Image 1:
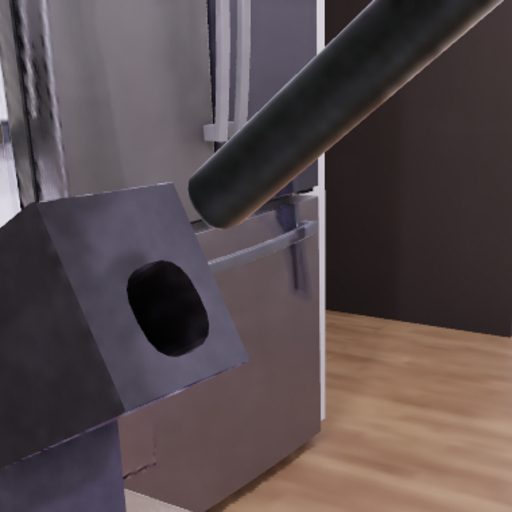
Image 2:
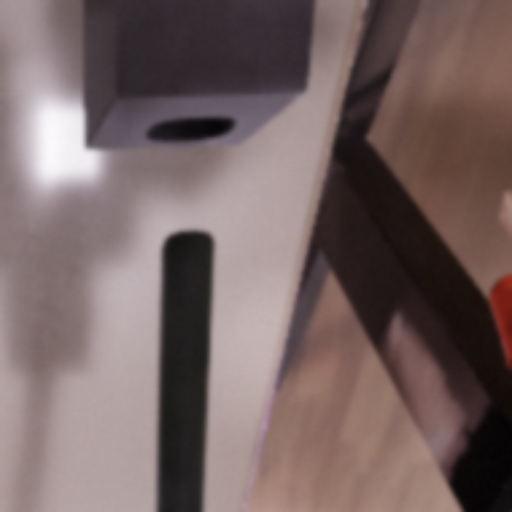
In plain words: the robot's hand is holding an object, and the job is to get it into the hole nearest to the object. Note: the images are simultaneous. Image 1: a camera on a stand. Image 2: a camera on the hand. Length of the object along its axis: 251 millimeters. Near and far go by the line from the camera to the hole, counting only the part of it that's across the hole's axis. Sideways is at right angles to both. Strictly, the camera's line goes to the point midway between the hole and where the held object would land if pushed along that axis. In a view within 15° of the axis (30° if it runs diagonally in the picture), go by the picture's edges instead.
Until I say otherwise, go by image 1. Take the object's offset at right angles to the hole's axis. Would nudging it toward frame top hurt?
Yes
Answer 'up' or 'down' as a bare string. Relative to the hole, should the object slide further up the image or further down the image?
down
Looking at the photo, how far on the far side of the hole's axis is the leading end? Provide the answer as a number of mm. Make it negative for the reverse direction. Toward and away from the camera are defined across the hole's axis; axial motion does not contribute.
-0.2
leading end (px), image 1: (209, 206)
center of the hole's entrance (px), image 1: (169, 307)
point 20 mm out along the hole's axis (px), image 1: (277, 247)
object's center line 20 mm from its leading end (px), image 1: (325, 101)
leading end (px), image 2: (187, 235)
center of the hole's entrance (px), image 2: (190, 130)
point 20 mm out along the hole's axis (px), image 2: (184, 281)
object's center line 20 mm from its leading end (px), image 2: (183, 380)
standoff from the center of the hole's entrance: 14.6 mm
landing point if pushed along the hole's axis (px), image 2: (192, 114)
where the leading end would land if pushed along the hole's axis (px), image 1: (135, 254)
